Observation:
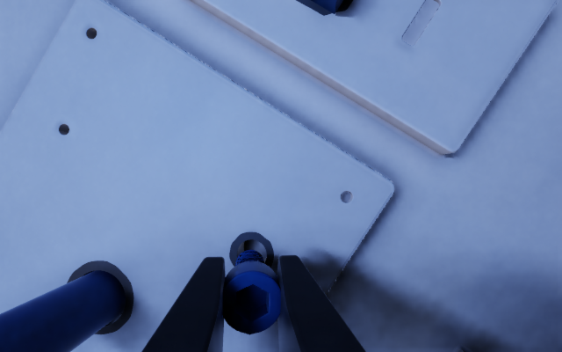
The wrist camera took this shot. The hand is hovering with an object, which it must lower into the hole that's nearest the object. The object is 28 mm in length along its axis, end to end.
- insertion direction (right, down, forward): [0.09, -0.01, 1.00]
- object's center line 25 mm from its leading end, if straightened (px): [227, 297]
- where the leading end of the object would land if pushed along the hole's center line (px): [250, 261]
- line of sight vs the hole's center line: 18 deg
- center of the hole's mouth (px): [251, 254]
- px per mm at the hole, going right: 3.4
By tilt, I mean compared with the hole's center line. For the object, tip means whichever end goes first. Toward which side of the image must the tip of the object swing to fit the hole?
Right
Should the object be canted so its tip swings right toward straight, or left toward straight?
Right
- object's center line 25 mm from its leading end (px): [251, 296]
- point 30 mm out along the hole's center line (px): [224, 293]
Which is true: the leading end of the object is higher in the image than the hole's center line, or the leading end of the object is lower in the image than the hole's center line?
lower
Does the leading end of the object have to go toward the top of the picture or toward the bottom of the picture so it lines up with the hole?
up
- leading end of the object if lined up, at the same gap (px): [250, 256]
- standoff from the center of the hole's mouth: 1.5 mm
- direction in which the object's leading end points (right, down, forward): [-0.11, -0.01, 0.99]
